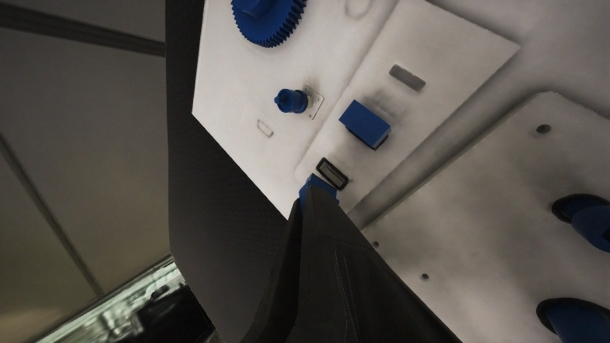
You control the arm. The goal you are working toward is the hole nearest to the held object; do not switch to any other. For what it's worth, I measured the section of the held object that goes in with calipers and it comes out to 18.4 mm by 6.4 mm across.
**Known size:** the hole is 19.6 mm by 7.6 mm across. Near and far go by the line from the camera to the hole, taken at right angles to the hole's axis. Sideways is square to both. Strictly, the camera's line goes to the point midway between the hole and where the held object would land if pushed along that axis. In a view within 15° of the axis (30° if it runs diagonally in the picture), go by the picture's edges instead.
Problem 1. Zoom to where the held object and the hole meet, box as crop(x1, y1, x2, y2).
crop(270, 130, 370, 230)
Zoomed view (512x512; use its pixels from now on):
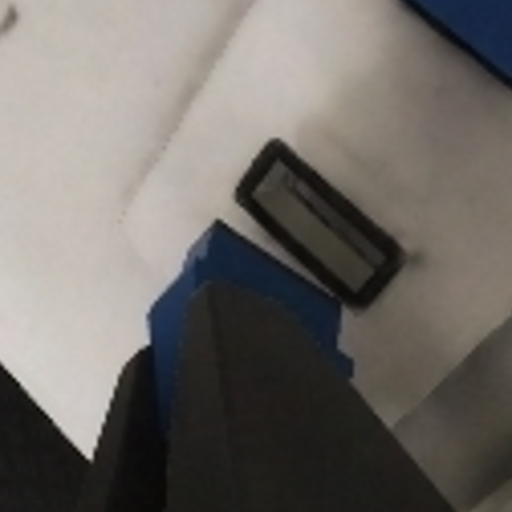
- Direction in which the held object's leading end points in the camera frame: [0.22, -0.56, 0.80]
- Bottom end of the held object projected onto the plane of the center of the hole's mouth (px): (322, 239)
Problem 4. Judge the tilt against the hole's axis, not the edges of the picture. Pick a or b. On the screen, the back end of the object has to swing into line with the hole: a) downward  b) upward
b
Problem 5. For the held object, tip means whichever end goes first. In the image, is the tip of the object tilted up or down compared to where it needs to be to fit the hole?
up
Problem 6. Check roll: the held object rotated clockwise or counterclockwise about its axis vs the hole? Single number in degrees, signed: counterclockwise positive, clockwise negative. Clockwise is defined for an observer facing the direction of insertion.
-6
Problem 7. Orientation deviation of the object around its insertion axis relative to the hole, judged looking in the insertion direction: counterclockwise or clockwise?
clockwise
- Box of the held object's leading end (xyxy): [187, 217, 343, 332]
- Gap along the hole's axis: 16 mm
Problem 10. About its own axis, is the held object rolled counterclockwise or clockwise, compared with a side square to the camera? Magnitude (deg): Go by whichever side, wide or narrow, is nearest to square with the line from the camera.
26° clockwise
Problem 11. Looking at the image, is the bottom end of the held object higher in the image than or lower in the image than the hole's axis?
Lower
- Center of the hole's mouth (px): (315, 226)
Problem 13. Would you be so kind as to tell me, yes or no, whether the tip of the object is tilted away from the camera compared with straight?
Yes
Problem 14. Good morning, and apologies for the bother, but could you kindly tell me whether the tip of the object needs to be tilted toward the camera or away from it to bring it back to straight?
Toward
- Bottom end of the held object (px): (265, 277)
